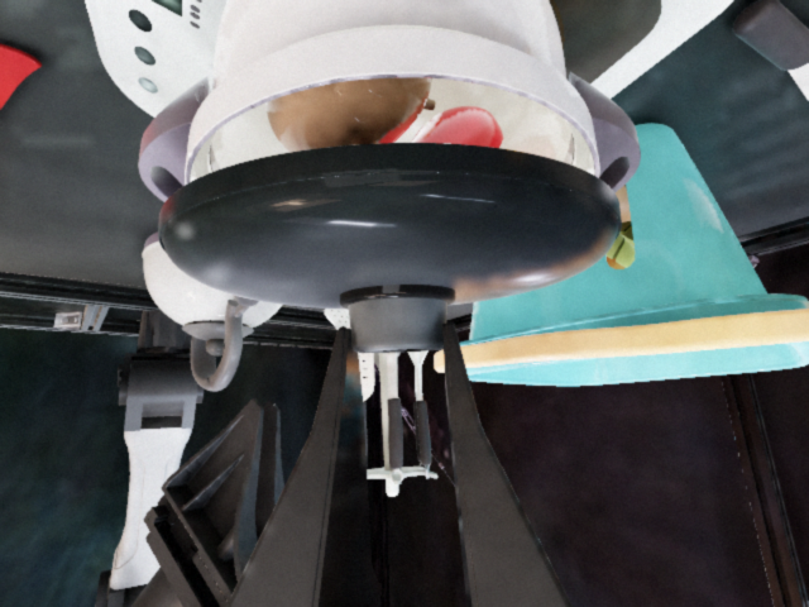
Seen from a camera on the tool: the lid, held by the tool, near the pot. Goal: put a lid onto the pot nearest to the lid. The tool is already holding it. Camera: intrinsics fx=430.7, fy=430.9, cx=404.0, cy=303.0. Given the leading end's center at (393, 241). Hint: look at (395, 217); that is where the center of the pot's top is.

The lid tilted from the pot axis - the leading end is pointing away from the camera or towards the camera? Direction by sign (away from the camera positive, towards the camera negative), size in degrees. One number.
-7
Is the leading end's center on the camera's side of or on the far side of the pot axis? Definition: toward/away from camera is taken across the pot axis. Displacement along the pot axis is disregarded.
Camera's side
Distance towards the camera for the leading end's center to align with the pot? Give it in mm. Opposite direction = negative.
-6
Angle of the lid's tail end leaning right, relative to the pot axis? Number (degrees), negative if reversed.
0
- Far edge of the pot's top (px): (397, 277)
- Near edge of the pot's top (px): (390, 68)
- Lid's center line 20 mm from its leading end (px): (395, 310)
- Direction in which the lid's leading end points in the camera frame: [-0.04, -0.99, 0.14]
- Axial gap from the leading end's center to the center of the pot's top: 10 mm
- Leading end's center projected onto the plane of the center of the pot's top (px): (391, 209)
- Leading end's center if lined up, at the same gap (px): (397, 249)
